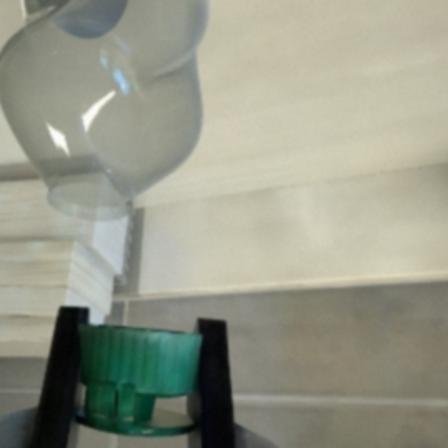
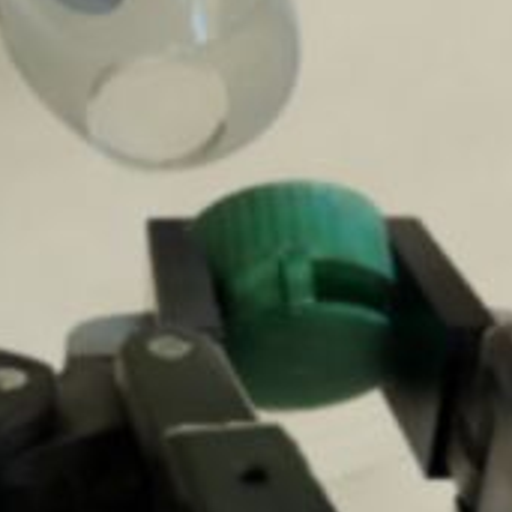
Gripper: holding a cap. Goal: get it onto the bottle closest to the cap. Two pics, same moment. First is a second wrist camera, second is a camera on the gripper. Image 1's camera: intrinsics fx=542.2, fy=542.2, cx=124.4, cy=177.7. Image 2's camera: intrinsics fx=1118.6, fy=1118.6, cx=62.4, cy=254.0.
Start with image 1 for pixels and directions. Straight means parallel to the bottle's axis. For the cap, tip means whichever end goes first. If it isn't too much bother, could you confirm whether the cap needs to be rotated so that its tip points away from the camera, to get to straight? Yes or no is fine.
Yes
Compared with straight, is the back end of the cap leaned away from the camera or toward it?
Away from the camera
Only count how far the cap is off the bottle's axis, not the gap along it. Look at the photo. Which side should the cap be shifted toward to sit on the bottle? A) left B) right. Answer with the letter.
A
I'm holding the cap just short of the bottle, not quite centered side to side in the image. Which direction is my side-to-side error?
Rightward.
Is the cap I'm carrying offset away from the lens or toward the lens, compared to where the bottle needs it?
It's offset toward the lens.
